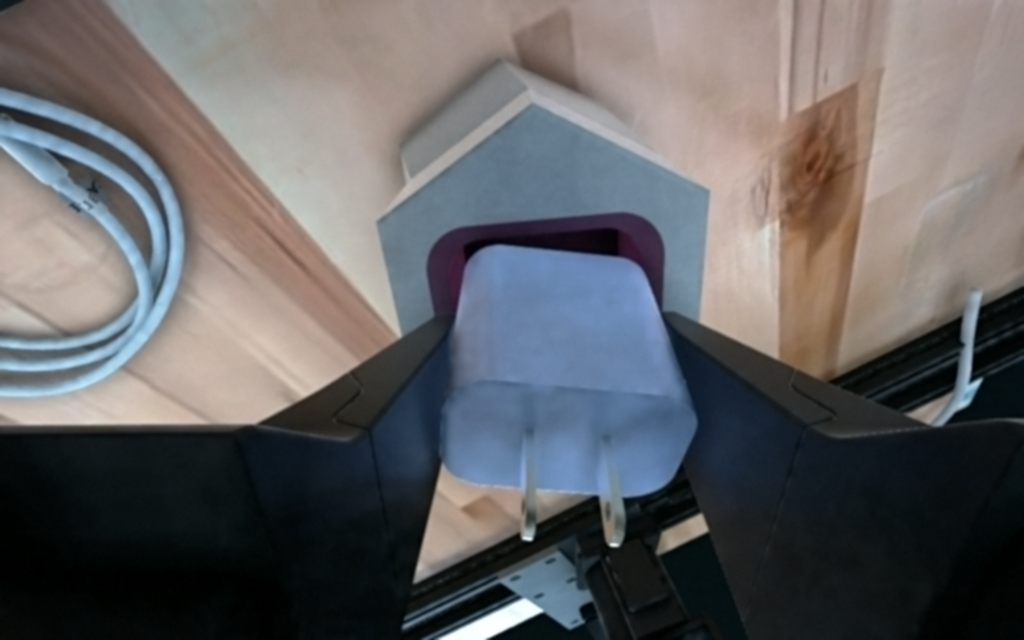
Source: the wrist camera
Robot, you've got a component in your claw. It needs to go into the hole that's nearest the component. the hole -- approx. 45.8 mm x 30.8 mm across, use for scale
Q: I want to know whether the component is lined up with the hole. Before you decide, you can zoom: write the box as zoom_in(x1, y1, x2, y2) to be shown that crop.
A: zoom_in(270, 70, 840, 640)
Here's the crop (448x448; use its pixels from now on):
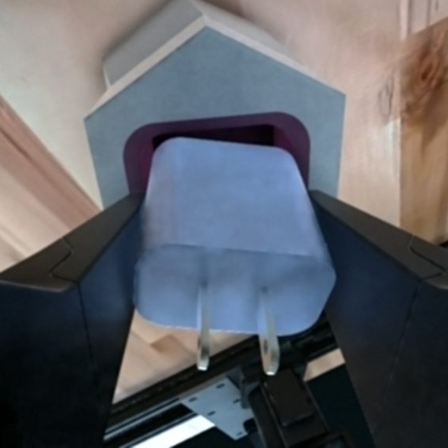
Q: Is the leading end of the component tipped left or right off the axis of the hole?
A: Right
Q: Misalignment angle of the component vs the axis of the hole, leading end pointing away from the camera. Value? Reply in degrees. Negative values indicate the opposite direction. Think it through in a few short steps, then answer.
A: Leading end at (221,181)
50 mm back along its center line: (234,323)
If it were straight, that would be at (237,295)
The difference has a component of 29.6 px away from the camera
At about 3.89 px/mm, that's 29.6 / 3.89 = 7.6 mm
Its back end leans asin(7.6 / 50) = 9° that way, so its leading end points towards the camera
=> -9
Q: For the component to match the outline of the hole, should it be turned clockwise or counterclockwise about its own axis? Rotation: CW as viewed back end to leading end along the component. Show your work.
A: Across its leading end, its midline runs from (151,174) to (290,187)
Matched to the hole, that would run from (152,186) to (292,175)
So it's rolled about 12° clockwise
=> Counterclockwise
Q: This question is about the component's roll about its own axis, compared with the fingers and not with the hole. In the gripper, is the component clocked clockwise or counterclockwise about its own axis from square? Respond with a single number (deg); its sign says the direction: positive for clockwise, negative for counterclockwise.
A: 7
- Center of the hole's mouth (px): (217,176)
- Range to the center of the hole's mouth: 12.4 cm
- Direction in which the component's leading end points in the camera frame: [0.01, -0.60, 0.80]
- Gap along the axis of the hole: 3.7 mm
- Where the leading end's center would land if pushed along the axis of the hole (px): (220,176)
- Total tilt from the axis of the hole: 9°
